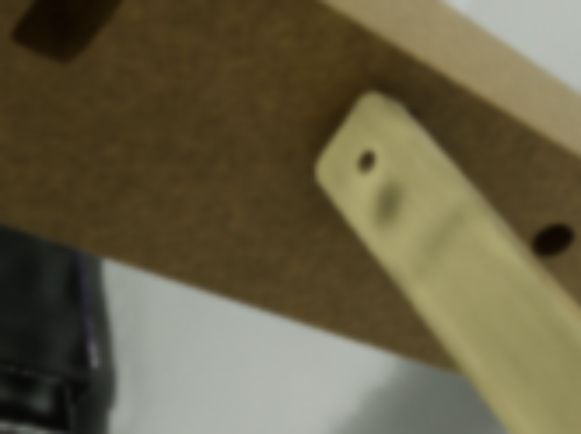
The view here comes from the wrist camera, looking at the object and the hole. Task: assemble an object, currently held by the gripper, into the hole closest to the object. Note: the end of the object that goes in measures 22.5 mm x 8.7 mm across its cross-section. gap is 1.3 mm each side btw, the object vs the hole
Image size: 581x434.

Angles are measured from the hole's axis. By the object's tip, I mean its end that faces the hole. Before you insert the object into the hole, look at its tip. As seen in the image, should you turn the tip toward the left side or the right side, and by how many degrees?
The right side, 12 degrees
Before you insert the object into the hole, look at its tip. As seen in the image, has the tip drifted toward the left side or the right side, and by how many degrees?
The left side, 12 degrees
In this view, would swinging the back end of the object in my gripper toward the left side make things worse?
No
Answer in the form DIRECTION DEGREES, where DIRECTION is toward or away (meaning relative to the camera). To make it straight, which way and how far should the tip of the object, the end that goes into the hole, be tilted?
toward 3
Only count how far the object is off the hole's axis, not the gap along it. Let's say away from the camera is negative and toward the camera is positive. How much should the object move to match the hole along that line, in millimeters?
-5.9 mm
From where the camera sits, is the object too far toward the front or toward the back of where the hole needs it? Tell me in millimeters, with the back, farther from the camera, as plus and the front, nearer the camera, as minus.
-5.9 mm
